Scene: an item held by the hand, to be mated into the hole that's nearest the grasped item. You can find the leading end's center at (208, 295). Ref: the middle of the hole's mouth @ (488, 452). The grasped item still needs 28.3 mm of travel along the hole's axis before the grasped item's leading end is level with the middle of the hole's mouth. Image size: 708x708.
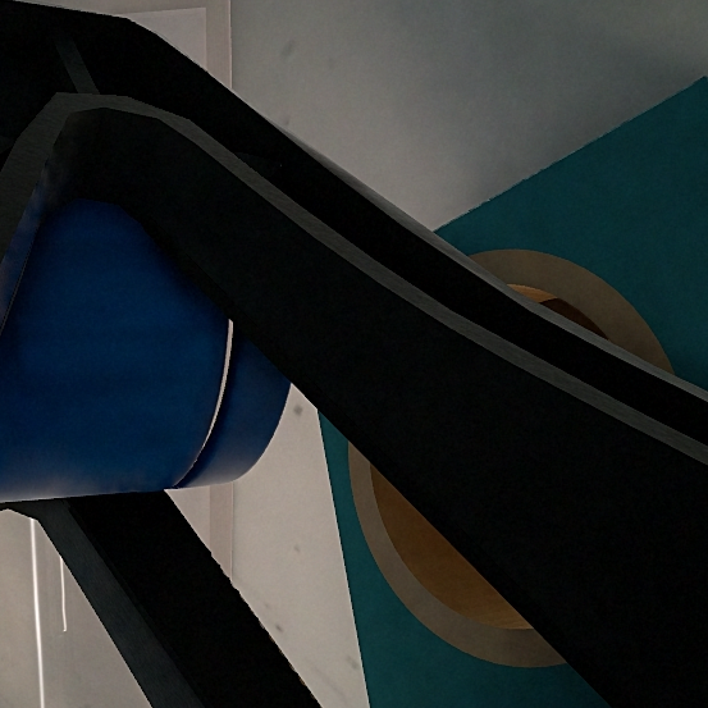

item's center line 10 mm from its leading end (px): (88, 294)
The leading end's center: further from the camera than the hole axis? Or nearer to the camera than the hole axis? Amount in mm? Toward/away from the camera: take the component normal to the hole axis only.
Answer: 6.3 mm further
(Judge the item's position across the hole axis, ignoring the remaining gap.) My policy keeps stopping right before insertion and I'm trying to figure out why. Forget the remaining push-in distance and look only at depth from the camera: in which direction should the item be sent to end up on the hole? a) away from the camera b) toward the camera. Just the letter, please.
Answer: b
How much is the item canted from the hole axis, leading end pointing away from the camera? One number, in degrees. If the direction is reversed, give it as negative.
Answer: -9.8
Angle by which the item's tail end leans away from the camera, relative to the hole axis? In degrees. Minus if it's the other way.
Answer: 9.8
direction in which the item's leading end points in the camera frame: [0.89, -0.02, 0.45]
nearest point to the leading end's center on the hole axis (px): (247, 458)
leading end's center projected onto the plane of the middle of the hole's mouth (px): (442, 321)
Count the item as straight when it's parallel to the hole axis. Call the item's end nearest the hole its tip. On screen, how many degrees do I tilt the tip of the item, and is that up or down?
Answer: 4.5°, down
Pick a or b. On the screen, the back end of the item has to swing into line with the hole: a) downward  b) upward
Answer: b
